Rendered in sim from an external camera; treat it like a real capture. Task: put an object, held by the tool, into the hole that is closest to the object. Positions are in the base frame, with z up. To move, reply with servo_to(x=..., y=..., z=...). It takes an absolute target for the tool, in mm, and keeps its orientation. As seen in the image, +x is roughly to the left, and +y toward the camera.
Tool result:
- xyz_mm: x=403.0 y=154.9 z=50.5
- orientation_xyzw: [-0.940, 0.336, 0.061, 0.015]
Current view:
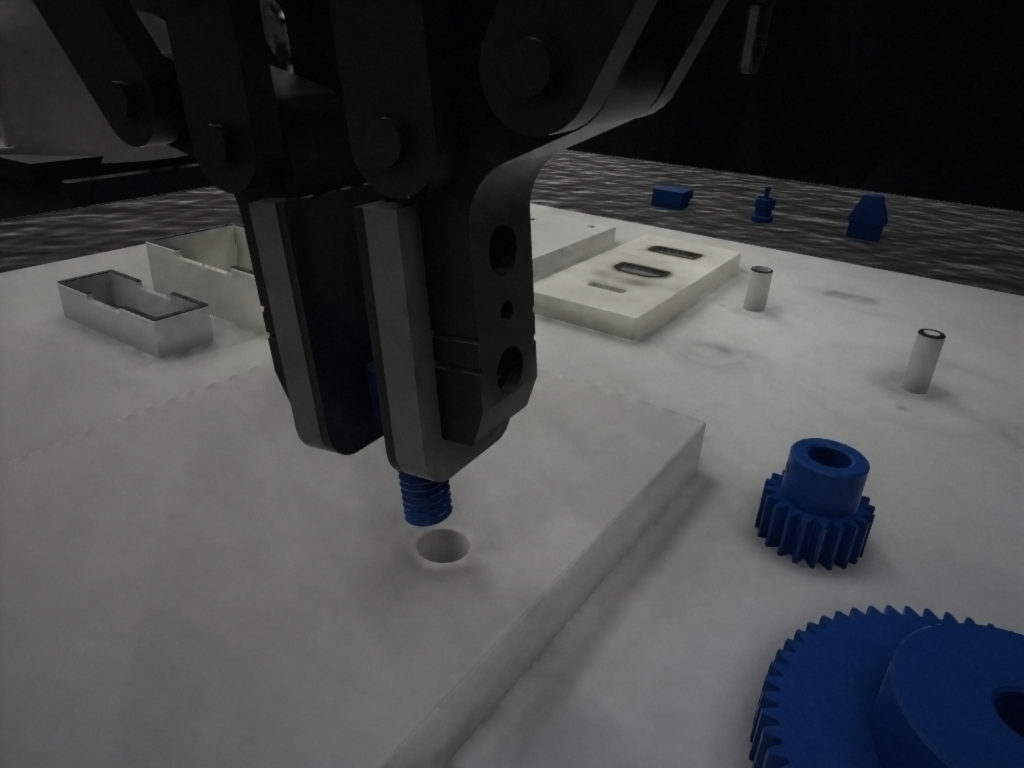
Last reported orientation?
[-0.940, 0.336, 0.061, 0.015]
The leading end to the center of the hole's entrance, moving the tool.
servo_to(x=400.3, y=150.9, z=41.2)
